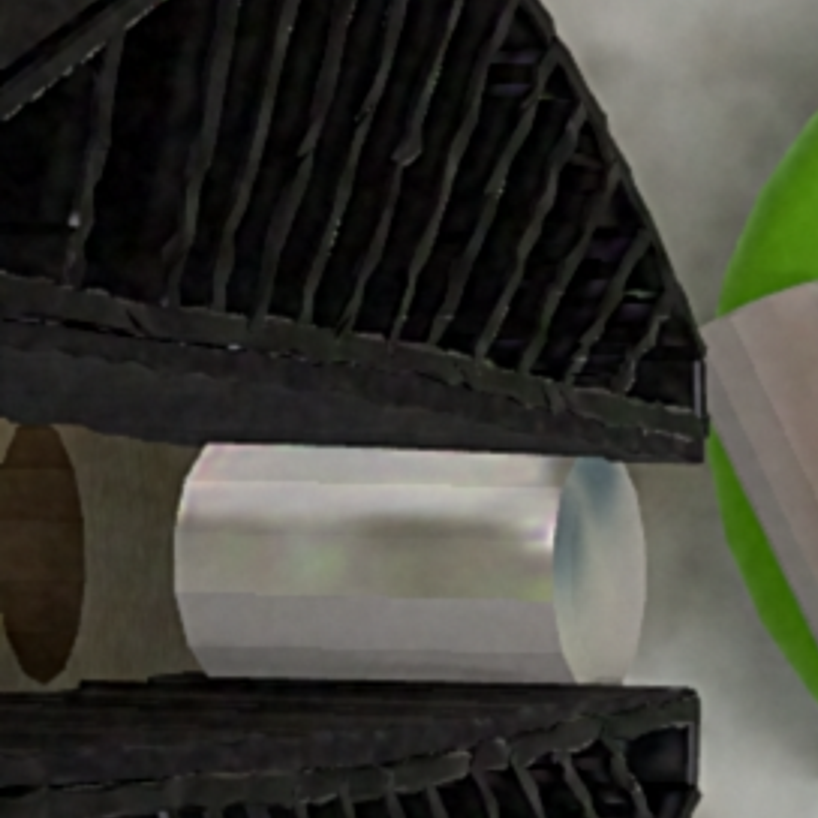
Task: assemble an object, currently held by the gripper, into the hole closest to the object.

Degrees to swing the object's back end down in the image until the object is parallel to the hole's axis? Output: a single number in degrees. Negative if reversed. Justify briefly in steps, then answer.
Leading end at (227, 562)
10 mm back along its center line: (425, 567)
If it were straight, that would be at (435, 565)
The difference has a component of 1.6 px down in the image
At about 19.77 px/mm, that's 1.6 / 19.77 = 0.1 mm
Its back end leans asin(0.1 / 10) = 1° that way, so its leading end points up in the image
So: -1
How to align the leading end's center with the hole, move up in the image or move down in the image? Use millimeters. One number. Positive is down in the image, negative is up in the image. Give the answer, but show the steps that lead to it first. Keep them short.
Leading end at (227, 562), hole at (41, 550)
Gap along the axis ≈ 9.6 mm
Pushed straight in, it lands at (25, 559)
Its miss has a component of 9.1 px down in the image
Scale that way ≈ 19.9 px/mm
Offset = 9.1 / 19.9 = 0.5 mm
So: -0.5
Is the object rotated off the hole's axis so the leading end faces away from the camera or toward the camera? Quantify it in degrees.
Away, 10°
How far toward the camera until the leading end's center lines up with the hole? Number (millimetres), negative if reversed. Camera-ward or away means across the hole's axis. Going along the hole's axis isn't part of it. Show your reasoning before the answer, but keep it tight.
Leading end at (227, 562), hole at (41, 550)
Gap along the axis ≈ 9.6 mm
Pushed straight in, it lands at (25, 559)
Its miss has a component of 16.4 px toward the camera
Scale that way ≈ 6.92 px/mm
Offset = 16.4 / 6.92 = 2.4 mm
So: -2.4
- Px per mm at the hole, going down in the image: 19.8
